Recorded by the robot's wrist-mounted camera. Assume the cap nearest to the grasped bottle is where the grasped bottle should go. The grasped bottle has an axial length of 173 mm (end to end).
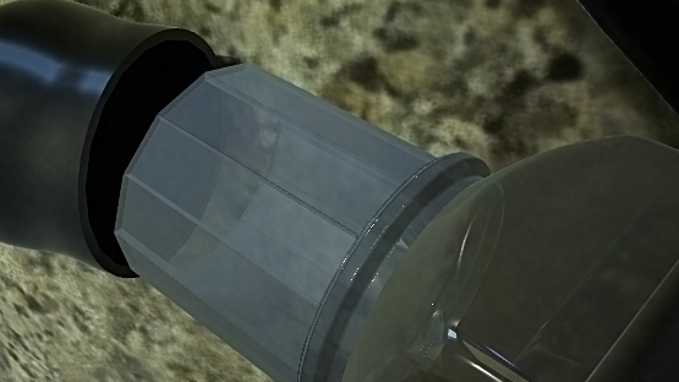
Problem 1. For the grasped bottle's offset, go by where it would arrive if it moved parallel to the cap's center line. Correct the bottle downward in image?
No

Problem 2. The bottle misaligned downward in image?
Yes

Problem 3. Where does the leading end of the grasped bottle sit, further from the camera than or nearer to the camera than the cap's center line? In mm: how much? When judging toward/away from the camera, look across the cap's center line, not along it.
nearer, 3.7 mm

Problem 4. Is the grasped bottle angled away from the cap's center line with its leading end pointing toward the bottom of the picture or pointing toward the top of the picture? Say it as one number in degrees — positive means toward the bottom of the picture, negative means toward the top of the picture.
-14

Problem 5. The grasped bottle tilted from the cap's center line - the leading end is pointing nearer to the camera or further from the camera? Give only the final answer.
further
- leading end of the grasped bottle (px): [205, 172]
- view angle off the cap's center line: 58°
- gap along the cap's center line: 11.8 mm
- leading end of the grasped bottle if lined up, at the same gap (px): [217, 169]
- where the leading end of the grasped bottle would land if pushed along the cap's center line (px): [149, 157]
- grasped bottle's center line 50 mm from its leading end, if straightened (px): [501, 254]
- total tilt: 15°
